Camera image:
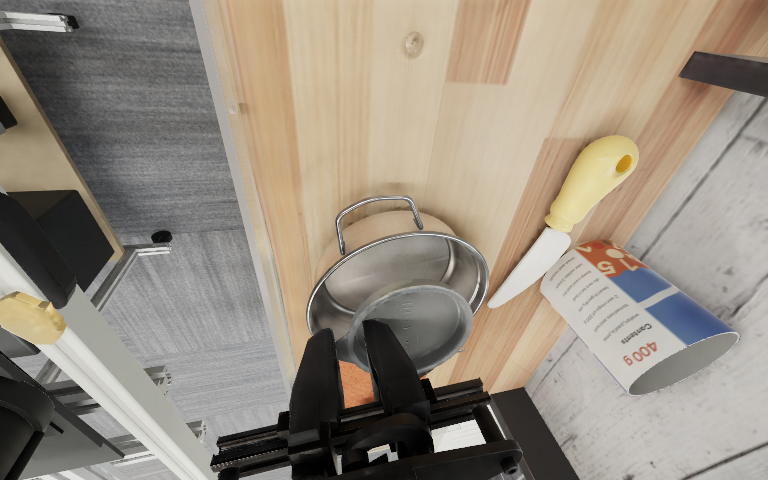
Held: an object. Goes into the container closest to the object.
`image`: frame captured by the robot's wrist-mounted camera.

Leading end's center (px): x=407, y=324
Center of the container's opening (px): x=402, y=308
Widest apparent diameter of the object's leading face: 118 px
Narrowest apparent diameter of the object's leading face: 79 px
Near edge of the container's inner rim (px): x=380, y=244
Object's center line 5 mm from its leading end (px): x=410, y=331
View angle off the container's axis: 53°
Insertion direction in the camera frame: [-0.23, -0.60, 0.77]
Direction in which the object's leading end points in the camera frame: [-0.20, -0.52, 0.83]
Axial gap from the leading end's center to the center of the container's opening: 6.0 mm
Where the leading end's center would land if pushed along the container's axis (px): x=404, y=315
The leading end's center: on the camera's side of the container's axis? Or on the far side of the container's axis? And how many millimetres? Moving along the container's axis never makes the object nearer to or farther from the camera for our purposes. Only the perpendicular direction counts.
5.5 mm to the far side
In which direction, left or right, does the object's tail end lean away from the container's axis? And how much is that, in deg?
0°
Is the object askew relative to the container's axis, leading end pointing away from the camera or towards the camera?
Away
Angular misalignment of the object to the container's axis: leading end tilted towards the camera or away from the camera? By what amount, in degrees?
6° away
